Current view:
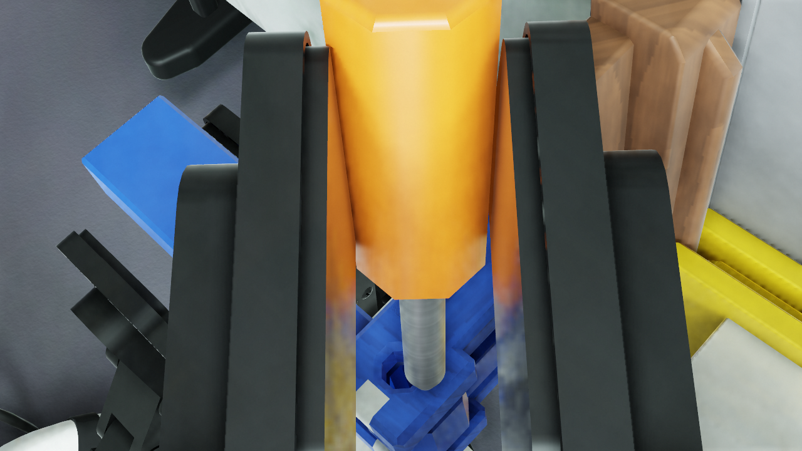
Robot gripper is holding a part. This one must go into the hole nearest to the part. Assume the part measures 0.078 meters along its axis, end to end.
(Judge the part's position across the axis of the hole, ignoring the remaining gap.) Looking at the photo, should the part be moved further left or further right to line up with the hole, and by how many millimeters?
Further left, 2.9 mm
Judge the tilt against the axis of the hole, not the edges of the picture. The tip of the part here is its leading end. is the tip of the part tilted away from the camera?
no
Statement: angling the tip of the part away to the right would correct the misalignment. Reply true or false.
true
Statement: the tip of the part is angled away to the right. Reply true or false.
false
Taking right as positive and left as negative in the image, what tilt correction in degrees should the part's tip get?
7°
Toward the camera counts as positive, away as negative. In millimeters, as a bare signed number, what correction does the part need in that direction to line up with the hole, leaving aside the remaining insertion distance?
-7.2
